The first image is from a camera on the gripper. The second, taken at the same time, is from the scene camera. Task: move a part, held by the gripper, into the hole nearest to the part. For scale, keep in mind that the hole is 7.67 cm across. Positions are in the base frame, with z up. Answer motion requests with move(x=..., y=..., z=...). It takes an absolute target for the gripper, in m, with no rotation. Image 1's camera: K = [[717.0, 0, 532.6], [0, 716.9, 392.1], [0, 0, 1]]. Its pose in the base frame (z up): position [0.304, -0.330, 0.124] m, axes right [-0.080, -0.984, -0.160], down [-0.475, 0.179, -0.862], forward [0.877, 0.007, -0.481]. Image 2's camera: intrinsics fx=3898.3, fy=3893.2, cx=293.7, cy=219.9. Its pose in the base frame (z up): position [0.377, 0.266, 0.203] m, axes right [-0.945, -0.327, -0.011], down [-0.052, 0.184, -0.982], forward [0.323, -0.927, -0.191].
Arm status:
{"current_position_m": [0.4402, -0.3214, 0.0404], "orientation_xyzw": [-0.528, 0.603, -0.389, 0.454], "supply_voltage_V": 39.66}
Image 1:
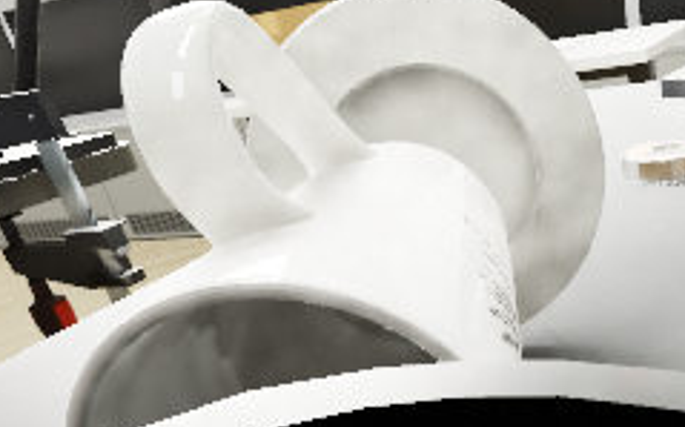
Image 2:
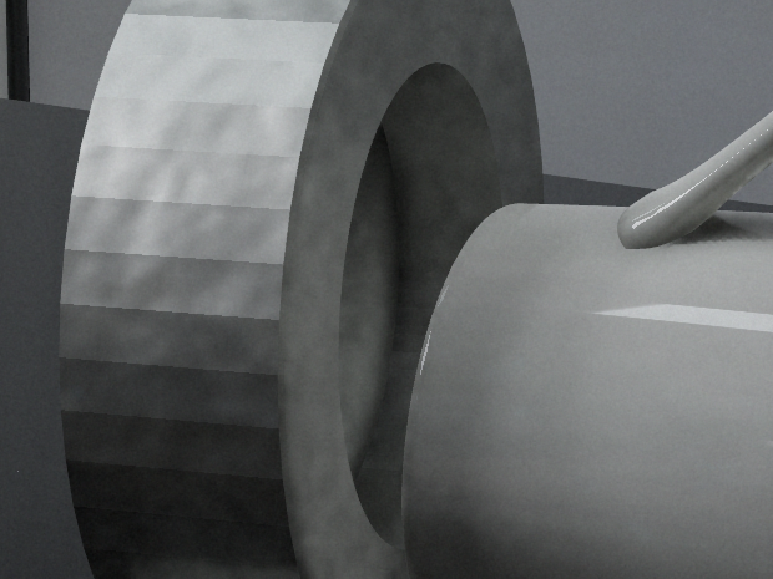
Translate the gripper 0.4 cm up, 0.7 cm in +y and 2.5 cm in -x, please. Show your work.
Now at [0.4402, -0.3214, 0.0404]
Move by [-0.0250, 0.0070, 0.0040]
x: 0.4402 - 0.0250 = 0.4152
y: -0.3214 + 0.0070 = -0.3144
z: 0.0404 + 0.0040 = 0.0444
=> move(x=0.4152, y=-0.3144, z=0.0444)
